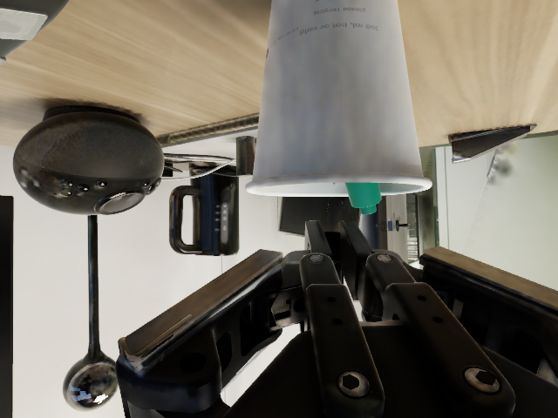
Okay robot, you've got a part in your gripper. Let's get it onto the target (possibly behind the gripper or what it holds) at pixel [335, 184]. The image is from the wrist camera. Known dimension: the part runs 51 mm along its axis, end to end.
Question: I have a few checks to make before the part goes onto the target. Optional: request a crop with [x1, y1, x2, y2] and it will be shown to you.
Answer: [280, 170, 380, 270]
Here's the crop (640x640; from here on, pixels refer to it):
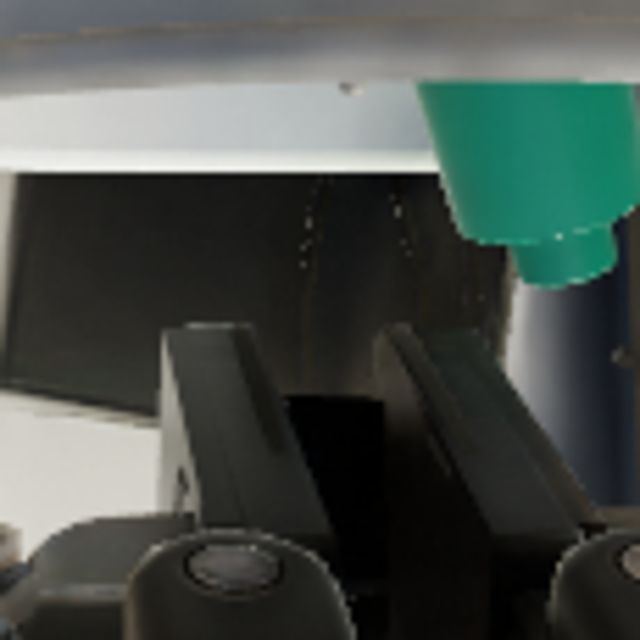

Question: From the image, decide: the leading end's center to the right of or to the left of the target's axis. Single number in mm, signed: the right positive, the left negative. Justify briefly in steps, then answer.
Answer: Leading end at [312, 398], target at [353, 95]
Gap along the axis ≈ 23.7 mm
Pushed straight on, it lands at [304, 85]
Its miss has a component of 49.4 px to the left
Scale that way ≈ 13.02 px/mm
Offset = 49.4 / 13.02 = 3.8 mm
Answer: -3.8

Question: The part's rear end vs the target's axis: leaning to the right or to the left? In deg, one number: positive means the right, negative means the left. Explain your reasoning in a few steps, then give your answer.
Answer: Leading end at [312, 398]
10 mm back along its center line: [313, 531]
If it were straight, that would be at [315, 530]
The difference has a component of 2.1 px to the left
At about 13.39 px/mm, that's 2.1 / 13.39 = 0.2 mm
Its rear end leans asin(0.2 / 10) = 1° that way, so its leading end points to the right
Answer: -1

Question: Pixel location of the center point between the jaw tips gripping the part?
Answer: [310, 439]

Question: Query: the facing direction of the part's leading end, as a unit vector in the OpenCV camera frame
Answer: [-0.01, -1.00, 0.03]

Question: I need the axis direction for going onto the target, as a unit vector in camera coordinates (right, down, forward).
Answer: [-0.02, -1.00, 0.02]

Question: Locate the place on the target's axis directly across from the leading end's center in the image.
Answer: [361, 392]
